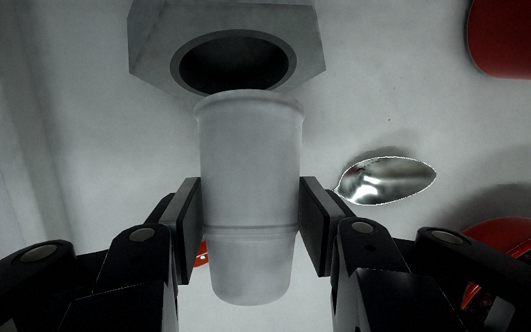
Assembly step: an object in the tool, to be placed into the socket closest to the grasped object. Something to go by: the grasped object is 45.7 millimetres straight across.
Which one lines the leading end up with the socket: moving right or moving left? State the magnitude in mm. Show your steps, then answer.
Leading end at [250, 113], socket at [235, 72]
Gap along the axis ≈ 19.1 mm
Pushed straight in, it lands at [245, 71]
Its miss has a component of 10.0 px right
Scale that way ≈ 2.31 px/mm
Offset = 10.0 / 2.31 = 4.3 mm
Answer: left, 4.3 mm
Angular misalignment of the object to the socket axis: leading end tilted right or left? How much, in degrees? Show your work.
Leading end at [250, 113]
50 mm back along its center line: [251, 235]
If it were straight, that would be at [264, 234]
The difference has a component of 13.8 px left
At about 2.56 px/mm, that's 13.8 / 2.56 = 5.4 mm
Its tail end leans asin(5.4 / 50) = 6° that way, so its leading end points right
Answer: right, 6 degrees
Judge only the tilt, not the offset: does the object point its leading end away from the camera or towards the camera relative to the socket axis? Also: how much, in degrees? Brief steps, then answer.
If it were straight, the object would be seen about 69° from end-on
It's seen about 69° from end-on
Its tail end leans 69 - 69 = 0°
Answer: 0 degrees
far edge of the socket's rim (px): [239, 95]
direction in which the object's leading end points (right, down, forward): [-0.01, -0.99, 0.16]
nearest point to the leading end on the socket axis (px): [240, 114]
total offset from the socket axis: 4.4 mm
